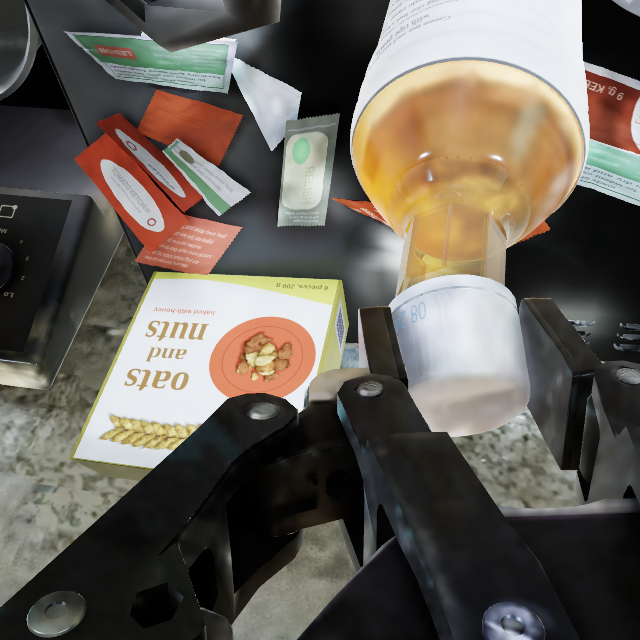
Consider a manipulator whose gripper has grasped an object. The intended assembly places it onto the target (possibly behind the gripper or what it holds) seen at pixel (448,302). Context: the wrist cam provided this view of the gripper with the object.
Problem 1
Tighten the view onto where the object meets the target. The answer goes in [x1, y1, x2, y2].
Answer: [340, 200, 600, 460]
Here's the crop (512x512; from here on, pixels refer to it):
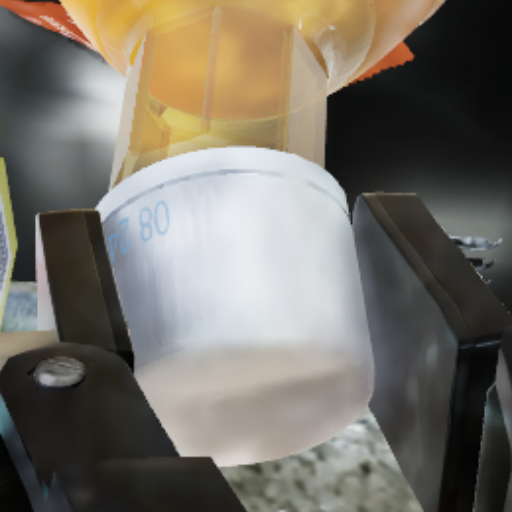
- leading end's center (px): [216, 228]
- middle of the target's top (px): [212, 201]
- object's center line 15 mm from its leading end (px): [230, 335]
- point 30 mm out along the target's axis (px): [195, 410]
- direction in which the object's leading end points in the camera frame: [-0.01, -0.81, 0.59]
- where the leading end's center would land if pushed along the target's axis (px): [218, 201]
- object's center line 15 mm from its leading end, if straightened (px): [208, 330]
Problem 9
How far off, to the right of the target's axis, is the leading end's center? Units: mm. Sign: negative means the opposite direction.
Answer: 1
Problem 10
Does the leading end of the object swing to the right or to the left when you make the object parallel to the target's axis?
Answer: right
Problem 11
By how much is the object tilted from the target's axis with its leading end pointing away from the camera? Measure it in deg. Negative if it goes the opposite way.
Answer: -4
